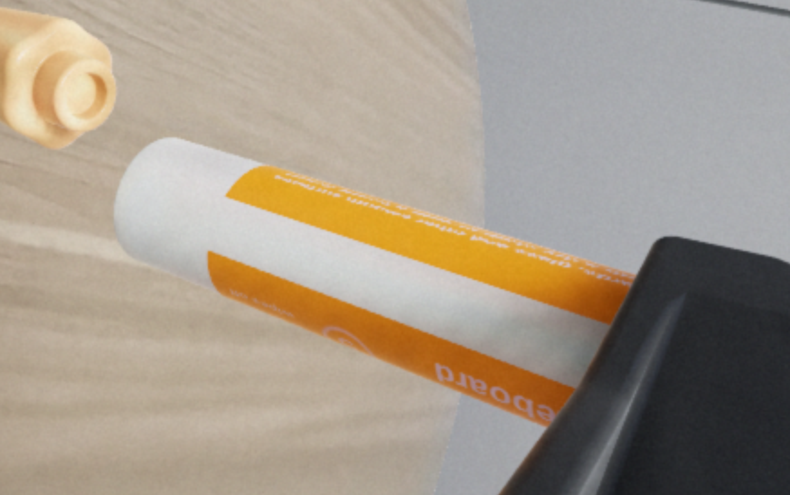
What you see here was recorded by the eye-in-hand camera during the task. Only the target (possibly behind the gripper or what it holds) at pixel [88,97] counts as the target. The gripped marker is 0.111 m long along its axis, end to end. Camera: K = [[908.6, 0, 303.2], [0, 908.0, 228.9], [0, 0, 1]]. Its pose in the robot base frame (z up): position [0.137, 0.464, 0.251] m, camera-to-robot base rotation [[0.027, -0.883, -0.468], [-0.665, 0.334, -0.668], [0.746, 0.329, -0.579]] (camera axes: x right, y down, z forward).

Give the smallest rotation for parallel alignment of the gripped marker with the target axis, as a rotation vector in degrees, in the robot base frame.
[-6, -1, 0]

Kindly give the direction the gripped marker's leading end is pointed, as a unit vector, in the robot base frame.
[-0.02, 0.10, -1.00]

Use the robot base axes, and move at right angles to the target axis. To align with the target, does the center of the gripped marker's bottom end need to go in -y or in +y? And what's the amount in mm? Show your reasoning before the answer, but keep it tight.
Move down in the image ≈ -9.2 mm, along [-0.82, 0.57, 0.00]
Move away from the camera ≈ -4.2 mm, along [-0.57, -0.82, 0.00]
y: -9.2 × 0.57 + -4.2 × -0.82 = -1.8 mm
Answer: 1.8 mm -y

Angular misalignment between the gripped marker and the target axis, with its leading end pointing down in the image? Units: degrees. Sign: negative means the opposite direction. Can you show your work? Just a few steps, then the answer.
Leading end at (159, 200)
50 mm back along its center line: (496, 319)
If it were straight, that would be at (472, 348)
The difference has a component of 35.1 px up in the image
At about 9.42 px/mm, that's 35.1 / 9.42 = 3.7 mm
Its rear end leans asin(3.7 / 50) = 4° that way, so its leading end points down in the image
Answer: 4

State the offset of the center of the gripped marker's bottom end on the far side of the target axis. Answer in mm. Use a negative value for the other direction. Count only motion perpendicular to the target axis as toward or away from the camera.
4.2

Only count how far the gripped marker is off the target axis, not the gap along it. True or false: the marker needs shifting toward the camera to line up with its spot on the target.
True

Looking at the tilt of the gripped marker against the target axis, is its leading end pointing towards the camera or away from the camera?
towards

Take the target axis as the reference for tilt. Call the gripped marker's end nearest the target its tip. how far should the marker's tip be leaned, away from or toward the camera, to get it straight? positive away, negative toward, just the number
+4°
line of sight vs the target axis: 39°
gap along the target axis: 17.1 mm
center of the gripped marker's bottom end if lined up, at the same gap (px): (166, 128)
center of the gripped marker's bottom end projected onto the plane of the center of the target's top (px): (83, 164)
